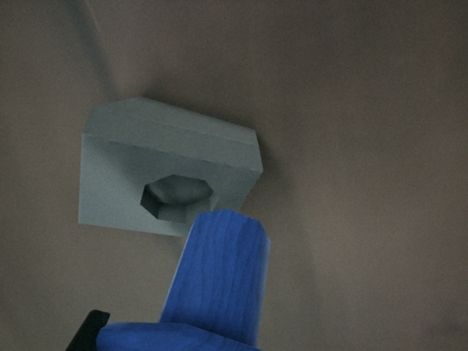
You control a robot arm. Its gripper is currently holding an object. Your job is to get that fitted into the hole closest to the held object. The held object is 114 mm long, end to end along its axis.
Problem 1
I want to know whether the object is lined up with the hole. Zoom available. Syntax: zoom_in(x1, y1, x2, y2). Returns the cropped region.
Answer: zoom_in(110, 101, 360, 351)
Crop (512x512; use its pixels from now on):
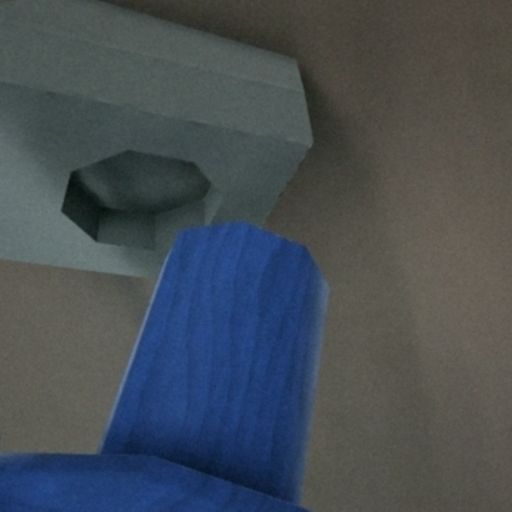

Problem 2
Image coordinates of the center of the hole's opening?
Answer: (142, 204)

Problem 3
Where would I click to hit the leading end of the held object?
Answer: (245, 274)

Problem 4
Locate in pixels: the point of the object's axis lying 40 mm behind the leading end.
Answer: (199, 461)

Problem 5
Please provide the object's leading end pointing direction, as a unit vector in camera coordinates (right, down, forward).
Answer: [0.19, -0.69, 0.70]

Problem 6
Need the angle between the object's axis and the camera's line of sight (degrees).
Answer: 56°

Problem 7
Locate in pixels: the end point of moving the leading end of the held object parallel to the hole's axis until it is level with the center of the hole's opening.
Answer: (240, 207)

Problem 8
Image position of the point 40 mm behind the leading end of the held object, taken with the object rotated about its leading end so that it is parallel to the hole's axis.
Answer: (259, 468)

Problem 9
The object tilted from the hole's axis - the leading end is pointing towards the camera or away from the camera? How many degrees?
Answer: away, 2°

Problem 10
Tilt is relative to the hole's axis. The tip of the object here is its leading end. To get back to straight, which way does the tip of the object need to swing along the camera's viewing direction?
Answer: Toward the camera

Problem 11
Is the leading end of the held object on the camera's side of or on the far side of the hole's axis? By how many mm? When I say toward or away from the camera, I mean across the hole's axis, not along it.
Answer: far side, 2 mm

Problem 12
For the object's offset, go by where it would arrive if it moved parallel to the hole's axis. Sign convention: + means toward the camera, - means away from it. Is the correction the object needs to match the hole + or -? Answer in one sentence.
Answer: The correction is +.

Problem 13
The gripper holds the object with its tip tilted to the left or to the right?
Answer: The tip is tilted to the right.

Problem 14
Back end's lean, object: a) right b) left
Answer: b
